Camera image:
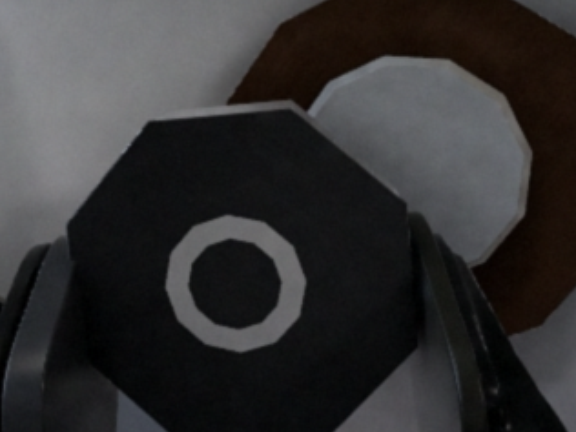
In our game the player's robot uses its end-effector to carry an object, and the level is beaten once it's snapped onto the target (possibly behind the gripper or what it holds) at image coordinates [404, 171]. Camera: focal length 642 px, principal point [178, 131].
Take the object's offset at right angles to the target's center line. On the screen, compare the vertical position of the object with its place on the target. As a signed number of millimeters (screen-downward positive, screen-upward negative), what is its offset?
+16 mm

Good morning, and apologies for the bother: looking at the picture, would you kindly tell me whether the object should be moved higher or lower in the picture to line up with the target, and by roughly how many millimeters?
Higher, by 16 mm

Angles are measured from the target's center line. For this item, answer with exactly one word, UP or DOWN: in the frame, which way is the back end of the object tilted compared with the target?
DOWN

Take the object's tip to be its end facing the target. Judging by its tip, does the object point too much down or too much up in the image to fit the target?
up

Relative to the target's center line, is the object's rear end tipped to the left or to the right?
right

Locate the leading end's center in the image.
[245, 241]

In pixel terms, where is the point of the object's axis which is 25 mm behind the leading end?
[235, 278]

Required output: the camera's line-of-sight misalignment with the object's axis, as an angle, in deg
16°

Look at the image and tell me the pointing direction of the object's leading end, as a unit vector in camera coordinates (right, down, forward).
[0.17, -0.10, 0.98]

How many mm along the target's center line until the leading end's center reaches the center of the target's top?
Can't tell exactly from nearly end-on: about 0 to 16 mm. A side view would help.

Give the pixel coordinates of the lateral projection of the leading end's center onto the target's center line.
[405, 175]

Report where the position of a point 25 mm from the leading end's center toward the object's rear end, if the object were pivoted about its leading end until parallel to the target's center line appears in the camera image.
[216, 271]

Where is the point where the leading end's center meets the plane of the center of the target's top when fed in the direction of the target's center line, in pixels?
[252, 234]
